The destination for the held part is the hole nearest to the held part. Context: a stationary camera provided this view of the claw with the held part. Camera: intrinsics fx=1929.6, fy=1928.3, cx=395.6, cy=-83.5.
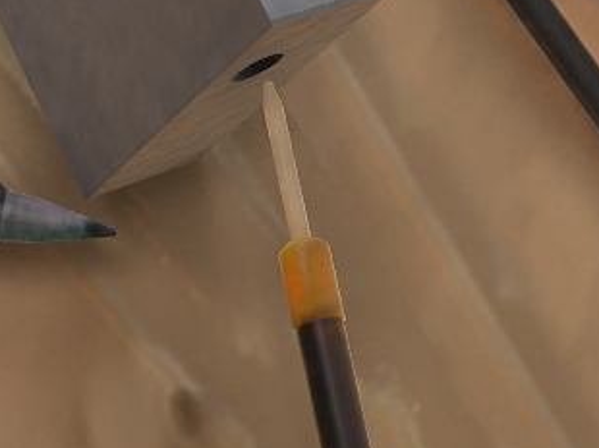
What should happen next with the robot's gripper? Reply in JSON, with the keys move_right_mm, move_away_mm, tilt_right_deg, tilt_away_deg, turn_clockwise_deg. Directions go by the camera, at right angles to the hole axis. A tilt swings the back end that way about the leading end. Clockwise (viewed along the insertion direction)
{"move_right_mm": -0.2, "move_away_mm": 0.3, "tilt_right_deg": 14, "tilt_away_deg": 9, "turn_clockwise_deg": 0}
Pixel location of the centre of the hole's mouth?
(257, 67)
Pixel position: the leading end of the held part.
(267, 82)
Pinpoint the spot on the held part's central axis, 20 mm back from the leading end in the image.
(301, 240)
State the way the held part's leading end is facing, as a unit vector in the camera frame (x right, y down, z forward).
[-0.22, -0.89, 0.40]
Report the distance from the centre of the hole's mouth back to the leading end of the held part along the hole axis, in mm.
2.2
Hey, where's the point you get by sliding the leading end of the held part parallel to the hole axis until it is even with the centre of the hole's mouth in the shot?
(259, 66)
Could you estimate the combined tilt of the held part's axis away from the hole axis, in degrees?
17
